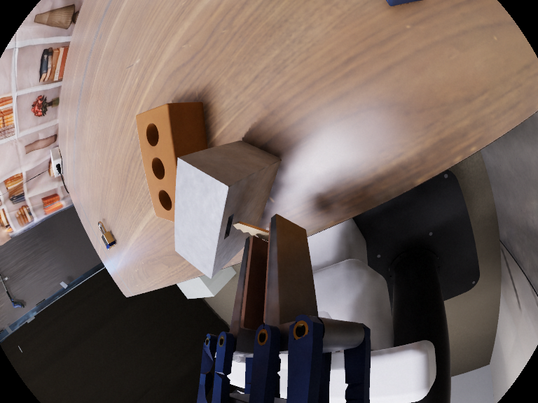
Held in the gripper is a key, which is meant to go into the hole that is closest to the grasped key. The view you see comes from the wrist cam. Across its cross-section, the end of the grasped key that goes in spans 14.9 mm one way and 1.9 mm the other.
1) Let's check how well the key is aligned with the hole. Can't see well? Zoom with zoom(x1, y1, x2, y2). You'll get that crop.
zoom(190, 190, 290, 290)
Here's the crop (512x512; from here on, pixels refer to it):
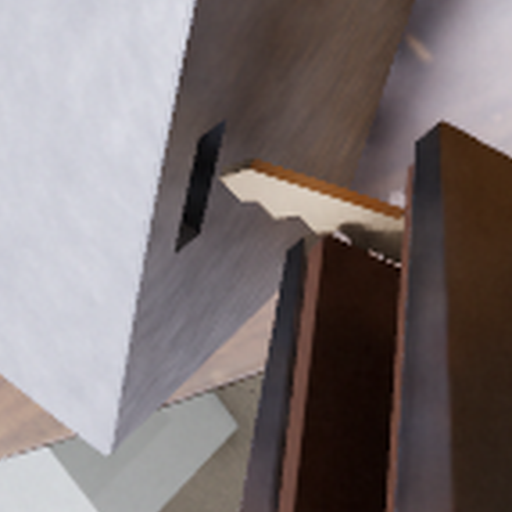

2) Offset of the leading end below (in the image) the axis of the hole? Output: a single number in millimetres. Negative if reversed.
-3

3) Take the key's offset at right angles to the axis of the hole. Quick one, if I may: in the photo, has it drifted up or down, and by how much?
Up, 3 mm

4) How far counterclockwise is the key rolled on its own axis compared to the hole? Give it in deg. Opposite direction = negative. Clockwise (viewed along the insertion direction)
8

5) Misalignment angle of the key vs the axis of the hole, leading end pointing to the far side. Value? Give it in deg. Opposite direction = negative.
-18

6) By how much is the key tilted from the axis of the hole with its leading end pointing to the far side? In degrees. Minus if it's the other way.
-18

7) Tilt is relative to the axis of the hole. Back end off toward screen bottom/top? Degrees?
Toward screen top, 13°

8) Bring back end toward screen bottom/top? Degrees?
Toward screen bottom, 13°

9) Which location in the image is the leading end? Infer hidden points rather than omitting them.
x=221, y=171

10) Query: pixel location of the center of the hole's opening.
x=199, y=189

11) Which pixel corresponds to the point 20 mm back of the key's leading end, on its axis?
x=386, y=228

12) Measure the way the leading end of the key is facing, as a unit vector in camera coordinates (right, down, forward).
[-0.94, -0.33, -0.09]

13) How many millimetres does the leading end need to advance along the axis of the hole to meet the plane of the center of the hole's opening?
1 mm

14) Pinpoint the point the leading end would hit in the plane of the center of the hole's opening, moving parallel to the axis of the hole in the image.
x=212, y=165

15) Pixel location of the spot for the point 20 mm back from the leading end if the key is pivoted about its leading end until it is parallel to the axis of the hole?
x=368, y=262

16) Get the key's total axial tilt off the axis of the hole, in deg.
22°
